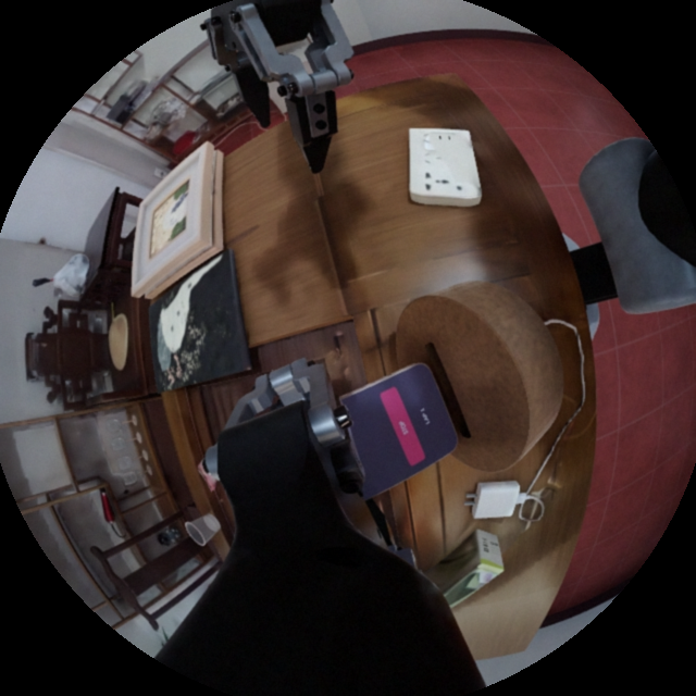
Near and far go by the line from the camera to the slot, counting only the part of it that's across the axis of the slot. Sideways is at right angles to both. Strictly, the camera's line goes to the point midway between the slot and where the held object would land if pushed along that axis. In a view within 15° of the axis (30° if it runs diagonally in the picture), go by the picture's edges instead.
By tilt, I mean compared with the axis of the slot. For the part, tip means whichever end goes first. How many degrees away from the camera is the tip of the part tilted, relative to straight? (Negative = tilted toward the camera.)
-3°

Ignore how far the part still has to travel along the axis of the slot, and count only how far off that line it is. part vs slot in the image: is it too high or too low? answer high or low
low

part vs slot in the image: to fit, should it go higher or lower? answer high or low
high

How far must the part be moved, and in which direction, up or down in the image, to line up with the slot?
5 mm up

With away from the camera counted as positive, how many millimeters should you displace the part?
-10 mm
